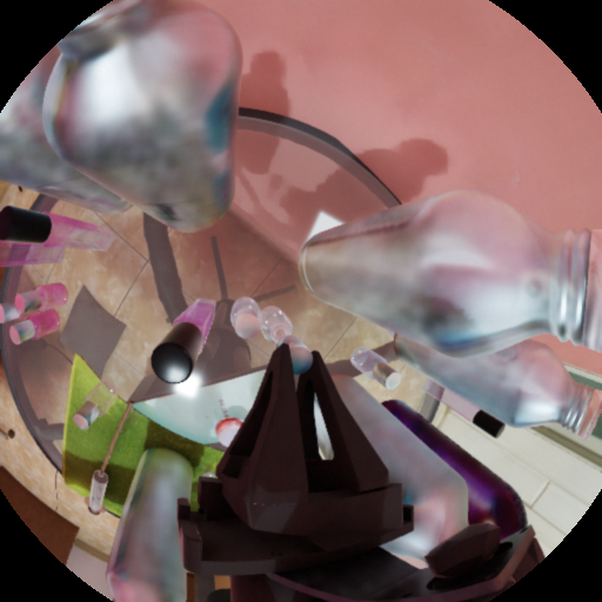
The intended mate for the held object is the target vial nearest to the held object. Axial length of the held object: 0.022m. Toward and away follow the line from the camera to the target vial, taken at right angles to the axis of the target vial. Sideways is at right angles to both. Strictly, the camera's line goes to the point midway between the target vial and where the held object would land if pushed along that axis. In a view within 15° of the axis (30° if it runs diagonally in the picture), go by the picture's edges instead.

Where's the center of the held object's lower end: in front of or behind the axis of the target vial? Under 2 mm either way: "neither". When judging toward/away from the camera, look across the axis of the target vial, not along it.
behind
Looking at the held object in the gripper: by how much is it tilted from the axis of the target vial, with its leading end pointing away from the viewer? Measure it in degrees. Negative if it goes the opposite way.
1
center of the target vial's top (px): (281, 335)
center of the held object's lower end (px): (289, 348)
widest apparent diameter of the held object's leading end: 27 px
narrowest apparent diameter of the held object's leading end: 25 px
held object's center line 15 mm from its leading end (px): (295, 356)
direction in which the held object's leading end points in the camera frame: [-0.26, -0.13, 0.96]
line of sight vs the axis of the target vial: 19°
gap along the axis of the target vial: 1.94 cm
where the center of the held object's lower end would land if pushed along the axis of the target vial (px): (283, 339)
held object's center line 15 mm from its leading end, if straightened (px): (294, 357)
